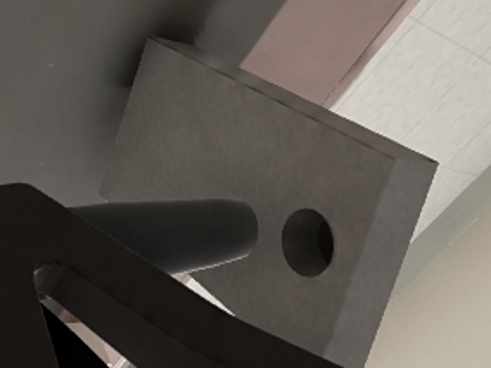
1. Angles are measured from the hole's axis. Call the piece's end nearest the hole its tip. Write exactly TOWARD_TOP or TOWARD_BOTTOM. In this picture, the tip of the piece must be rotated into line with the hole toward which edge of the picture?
TOWARD_BOTTOM
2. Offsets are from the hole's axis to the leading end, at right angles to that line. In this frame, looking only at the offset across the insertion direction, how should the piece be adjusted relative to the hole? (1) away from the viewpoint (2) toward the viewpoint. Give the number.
1
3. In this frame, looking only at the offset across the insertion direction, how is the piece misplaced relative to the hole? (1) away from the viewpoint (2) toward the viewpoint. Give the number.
2
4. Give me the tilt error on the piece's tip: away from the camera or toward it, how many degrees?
Away from the camera, 3°
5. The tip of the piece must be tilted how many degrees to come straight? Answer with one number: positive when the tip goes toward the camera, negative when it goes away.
+3°
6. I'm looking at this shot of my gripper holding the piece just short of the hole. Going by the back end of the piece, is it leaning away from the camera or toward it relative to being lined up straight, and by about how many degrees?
Toward the camera, 3°
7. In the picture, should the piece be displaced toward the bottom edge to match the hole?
Yes
